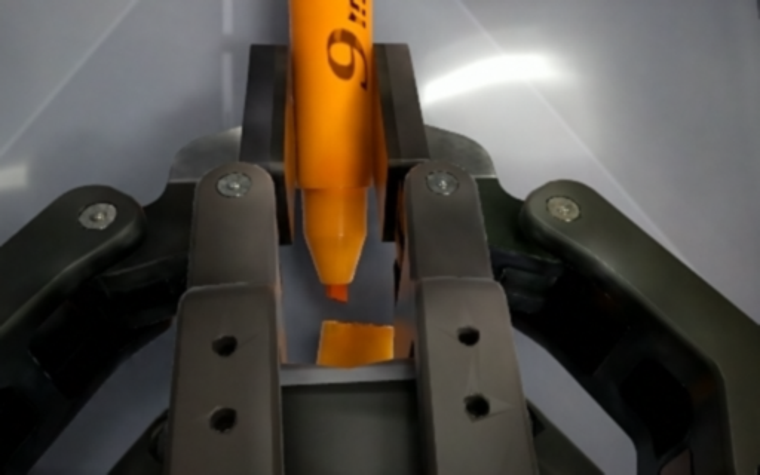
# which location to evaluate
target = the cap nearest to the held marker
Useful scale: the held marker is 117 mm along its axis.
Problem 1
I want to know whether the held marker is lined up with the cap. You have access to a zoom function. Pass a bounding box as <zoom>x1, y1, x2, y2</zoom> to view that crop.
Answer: <zoom>250, 180, 460, 390</zoom>
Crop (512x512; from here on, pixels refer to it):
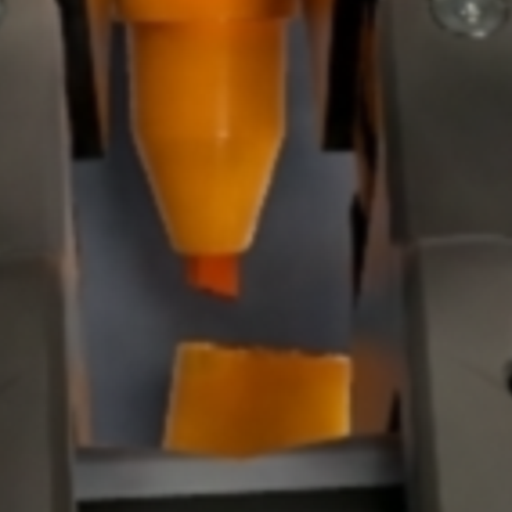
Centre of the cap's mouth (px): x=264, y=350
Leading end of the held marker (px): x=217, y=301
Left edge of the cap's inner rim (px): x=190, y=344
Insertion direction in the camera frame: [-0.09, 0.99, -0.12]
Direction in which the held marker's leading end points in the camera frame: [0.01, 0.99, 0.11]
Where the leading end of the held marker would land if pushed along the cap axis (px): x=213, y=346
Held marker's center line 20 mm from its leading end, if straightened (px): x=237, y=88
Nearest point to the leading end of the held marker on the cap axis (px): x=268, y=305

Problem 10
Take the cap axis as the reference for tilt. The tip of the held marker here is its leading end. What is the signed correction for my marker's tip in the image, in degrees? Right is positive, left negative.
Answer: -6°

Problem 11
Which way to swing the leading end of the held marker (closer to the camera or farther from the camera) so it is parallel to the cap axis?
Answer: Closer

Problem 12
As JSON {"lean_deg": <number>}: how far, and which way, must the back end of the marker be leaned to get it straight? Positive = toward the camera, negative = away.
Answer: {"lean_deg": -13}
